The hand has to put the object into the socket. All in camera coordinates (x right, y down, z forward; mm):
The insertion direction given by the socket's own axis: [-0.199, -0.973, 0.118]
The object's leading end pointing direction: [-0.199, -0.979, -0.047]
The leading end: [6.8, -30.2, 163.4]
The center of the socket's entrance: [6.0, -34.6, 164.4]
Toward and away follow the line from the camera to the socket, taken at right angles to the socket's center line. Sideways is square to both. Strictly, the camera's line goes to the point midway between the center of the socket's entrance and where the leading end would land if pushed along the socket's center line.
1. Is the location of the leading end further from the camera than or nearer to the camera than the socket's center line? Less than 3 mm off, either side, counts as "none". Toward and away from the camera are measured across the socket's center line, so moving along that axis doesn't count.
none
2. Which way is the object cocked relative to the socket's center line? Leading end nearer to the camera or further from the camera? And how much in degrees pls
9° nearer
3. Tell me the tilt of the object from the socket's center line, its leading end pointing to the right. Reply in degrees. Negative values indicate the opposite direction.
1
